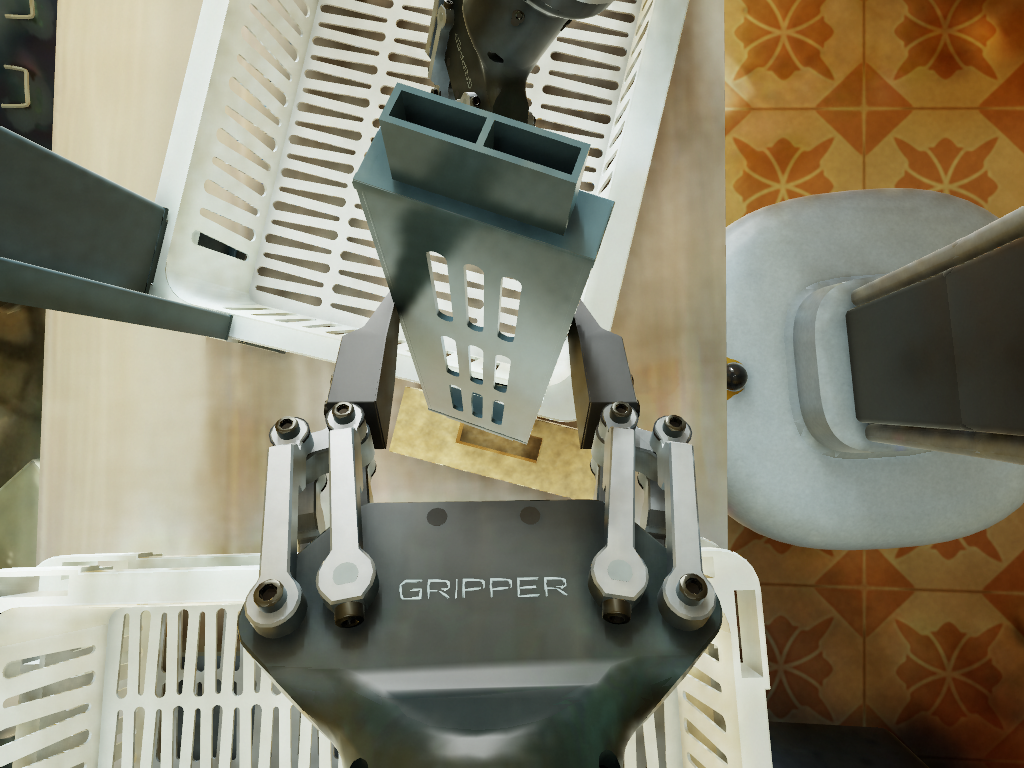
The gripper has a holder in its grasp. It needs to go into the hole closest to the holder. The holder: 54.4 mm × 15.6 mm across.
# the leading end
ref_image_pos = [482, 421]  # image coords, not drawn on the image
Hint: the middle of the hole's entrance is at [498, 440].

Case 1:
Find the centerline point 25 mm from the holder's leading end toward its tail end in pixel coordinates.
[482, 410]
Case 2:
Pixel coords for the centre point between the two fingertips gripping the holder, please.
[483, 285]
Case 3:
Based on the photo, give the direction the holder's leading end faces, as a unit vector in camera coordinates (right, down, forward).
[-0.05, 0.29, 0.96]
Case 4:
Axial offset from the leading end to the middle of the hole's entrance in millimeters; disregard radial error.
Unclear when looking along the axis: probably 44 to 85 mm. A side view would help.
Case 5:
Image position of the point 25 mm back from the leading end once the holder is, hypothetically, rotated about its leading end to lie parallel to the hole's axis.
[477, 422]
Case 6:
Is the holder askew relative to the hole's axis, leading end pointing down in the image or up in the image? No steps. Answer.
Down
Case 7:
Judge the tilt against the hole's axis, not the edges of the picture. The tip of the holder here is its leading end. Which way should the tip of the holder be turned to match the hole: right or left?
Right
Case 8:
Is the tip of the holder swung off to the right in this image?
No.
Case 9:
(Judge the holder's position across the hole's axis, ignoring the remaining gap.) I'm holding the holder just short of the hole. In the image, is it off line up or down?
up
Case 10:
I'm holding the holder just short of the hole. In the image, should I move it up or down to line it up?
down
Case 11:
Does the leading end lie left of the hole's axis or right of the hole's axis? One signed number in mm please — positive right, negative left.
-4.3
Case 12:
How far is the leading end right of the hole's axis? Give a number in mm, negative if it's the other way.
-4.3
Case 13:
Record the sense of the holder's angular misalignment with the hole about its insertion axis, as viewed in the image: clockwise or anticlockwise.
clockwise
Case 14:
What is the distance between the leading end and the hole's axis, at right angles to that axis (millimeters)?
14.7
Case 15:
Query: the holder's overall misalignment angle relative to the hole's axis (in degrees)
16
